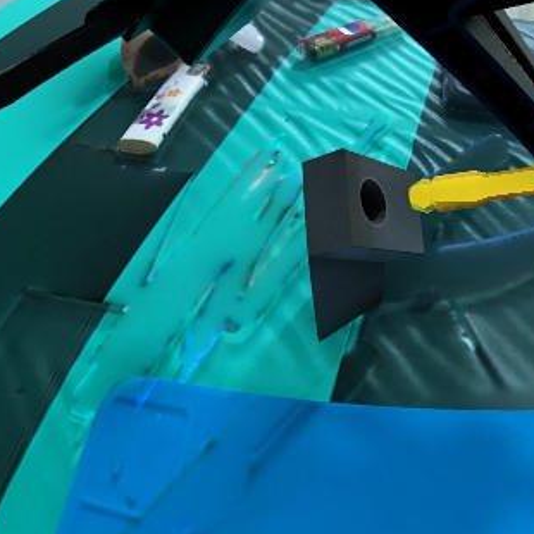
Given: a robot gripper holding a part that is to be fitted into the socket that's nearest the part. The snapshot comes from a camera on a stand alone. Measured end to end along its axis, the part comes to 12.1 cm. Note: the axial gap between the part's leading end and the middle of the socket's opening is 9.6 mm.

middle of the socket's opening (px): [373, 201]
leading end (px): [412, 197]
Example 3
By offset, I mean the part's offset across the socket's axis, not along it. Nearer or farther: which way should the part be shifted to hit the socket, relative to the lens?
Nearer
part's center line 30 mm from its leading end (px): [522, 182]
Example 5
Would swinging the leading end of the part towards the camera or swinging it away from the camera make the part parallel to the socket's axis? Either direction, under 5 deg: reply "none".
away
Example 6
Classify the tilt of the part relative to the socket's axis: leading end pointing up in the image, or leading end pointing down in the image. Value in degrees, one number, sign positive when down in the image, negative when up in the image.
-7
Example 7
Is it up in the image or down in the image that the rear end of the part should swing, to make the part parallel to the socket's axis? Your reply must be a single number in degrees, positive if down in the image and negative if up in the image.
-7
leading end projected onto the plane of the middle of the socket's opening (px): [383, 205]
